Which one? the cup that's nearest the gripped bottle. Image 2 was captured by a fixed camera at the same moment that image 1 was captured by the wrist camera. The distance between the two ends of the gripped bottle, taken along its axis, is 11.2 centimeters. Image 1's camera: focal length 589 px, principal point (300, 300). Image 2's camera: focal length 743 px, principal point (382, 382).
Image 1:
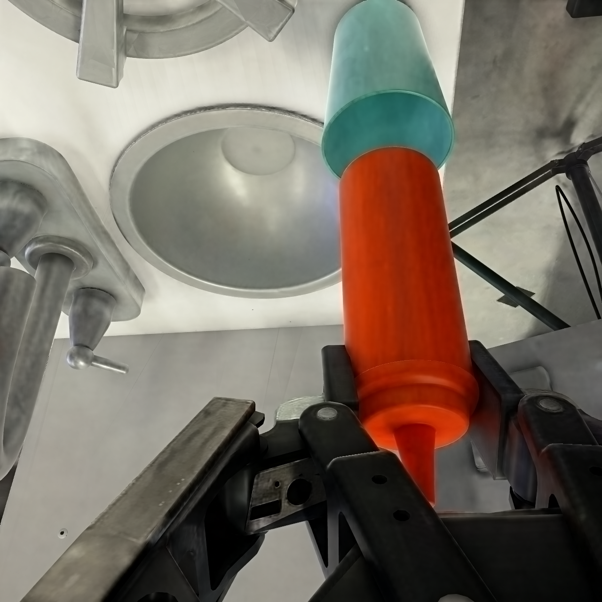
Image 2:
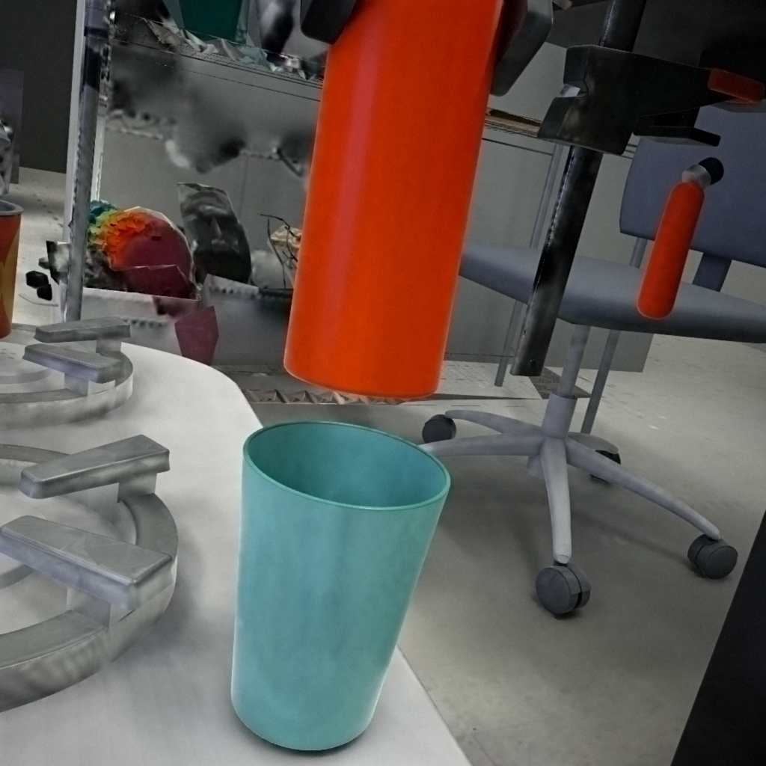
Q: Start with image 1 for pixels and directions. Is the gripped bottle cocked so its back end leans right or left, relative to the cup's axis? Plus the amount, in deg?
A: 0°

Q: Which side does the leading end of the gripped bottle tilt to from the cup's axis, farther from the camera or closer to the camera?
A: farther
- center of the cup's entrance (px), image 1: (387, 146)
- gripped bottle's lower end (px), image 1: (388, 185)
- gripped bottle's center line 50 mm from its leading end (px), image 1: (400, 297)
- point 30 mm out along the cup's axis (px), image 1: (393, 206)
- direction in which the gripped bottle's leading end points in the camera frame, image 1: [0.02, -0.79, 0.61]
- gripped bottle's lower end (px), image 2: (360, 378)
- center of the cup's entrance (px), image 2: (348, 459)
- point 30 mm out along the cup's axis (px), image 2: (372, 335)
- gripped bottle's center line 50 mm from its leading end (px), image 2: (396, 148)
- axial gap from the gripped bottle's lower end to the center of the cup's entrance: 20 mm
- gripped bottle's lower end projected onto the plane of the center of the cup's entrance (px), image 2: (345, 459)
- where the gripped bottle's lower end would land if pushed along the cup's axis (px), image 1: (385, 146)

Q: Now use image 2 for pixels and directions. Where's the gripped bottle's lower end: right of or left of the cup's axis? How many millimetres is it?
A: left, 1 mm

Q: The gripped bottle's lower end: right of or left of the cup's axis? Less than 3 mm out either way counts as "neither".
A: neither

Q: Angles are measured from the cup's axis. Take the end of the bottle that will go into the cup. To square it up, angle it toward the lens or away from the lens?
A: Away from the lens

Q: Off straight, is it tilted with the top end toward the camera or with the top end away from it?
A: Top away
